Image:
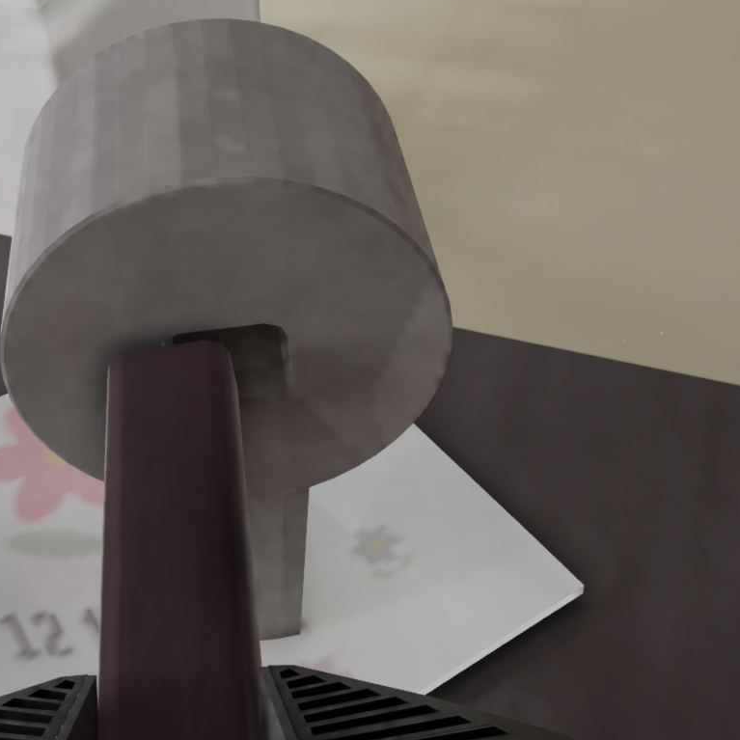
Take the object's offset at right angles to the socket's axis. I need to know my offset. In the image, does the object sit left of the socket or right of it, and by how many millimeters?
Left of it, 9 mm
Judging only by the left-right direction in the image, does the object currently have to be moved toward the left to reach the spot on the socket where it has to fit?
No
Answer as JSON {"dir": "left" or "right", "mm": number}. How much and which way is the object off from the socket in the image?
{"dir": "left", "mm": 9}
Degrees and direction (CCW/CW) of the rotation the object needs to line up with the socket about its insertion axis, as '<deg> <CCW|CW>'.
2.8 CW
